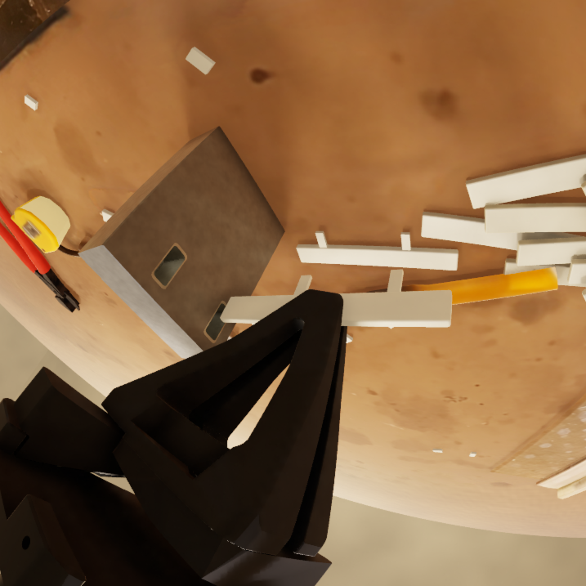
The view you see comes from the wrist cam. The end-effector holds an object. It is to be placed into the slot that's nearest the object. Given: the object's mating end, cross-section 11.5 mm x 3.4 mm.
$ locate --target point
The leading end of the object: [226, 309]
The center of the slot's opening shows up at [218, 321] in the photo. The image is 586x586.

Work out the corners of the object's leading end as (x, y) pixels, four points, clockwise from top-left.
[230, 295], [234, 300], [223, 323], [218, 318]
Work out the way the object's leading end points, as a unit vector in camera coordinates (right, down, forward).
[-0.74, 0.03, 0.67]
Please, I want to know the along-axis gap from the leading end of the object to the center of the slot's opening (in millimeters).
3.4 mm
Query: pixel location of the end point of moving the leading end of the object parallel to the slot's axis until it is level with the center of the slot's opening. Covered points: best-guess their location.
[220, 309]
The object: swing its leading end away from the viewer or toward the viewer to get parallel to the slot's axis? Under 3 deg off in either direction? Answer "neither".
neither
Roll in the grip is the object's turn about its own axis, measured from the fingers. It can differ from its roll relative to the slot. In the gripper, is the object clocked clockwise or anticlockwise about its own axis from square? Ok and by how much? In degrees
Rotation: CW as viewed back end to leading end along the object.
Anticlockwise, 2 deg
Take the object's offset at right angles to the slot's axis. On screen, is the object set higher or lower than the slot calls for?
higher
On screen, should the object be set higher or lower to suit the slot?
lower
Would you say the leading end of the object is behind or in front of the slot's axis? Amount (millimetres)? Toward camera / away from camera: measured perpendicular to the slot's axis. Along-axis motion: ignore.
Behind, 1.4 mm
